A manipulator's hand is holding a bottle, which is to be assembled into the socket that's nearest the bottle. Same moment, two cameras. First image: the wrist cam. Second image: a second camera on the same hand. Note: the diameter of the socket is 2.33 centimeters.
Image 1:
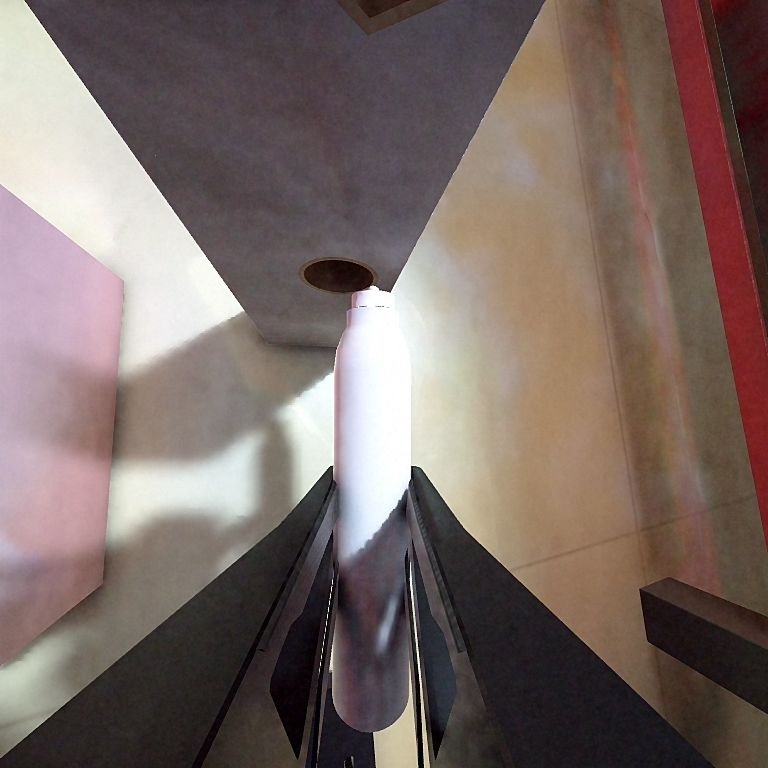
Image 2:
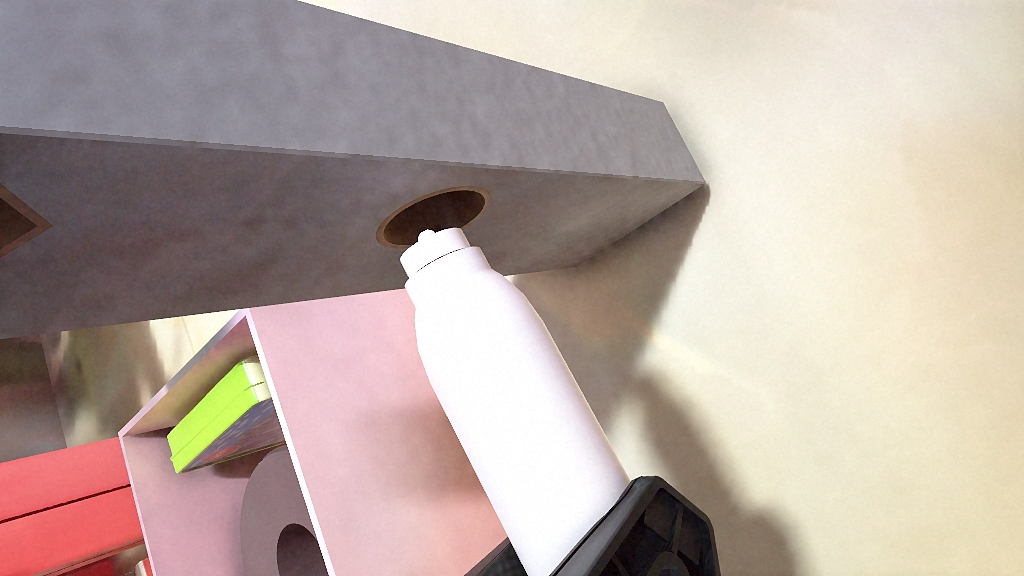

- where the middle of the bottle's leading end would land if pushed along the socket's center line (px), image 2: (409, 194)
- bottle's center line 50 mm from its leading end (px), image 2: (553, 476)
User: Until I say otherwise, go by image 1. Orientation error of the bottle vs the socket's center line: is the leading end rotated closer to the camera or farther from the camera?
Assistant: closer
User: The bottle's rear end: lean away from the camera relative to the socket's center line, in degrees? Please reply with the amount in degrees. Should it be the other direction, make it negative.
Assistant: 7
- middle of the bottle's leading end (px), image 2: (423, 231)
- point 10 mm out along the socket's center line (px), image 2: (451, 260)
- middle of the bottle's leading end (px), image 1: (373, 286)
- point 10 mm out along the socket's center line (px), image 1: (338, 306)
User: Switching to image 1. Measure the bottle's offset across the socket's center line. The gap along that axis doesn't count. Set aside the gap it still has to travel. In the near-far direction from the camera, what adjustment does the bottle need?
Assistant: Move it farther from the camera.
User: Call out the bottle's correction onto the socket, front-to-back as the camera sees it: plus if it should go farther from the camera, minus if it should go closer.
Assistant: +12.1 mm
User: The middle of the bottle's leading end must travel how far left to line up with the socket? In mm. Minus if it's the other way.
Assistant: 10.7
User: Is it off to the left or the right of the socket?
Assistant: right
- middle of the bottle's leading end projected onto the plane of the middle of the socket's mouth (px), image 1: (373, 261)
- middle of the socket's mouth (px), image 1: (339, 278)
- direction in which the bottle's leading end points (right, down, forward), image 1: [0.01, -1.00, -0.01]
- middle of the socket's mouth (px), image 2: (435, 219)
